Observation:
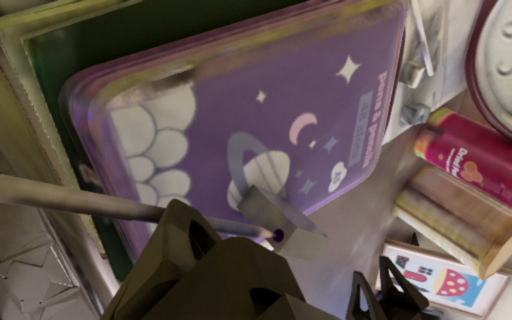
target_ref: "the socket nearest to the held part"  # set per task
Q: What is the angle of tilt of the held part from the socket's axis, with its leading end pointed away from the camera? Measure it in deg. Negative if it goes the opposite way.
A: 7
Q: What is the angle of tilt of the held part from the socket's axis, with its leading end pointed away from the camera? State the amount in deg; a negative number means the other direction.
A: 7
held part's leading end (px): (275, 235)
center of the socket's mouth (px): (278, 235)
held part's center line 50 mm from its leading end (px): (230, 227)
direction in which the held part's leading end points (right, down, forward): [0.52, 0.25, 0.82]
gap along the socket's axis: 2.9 mm
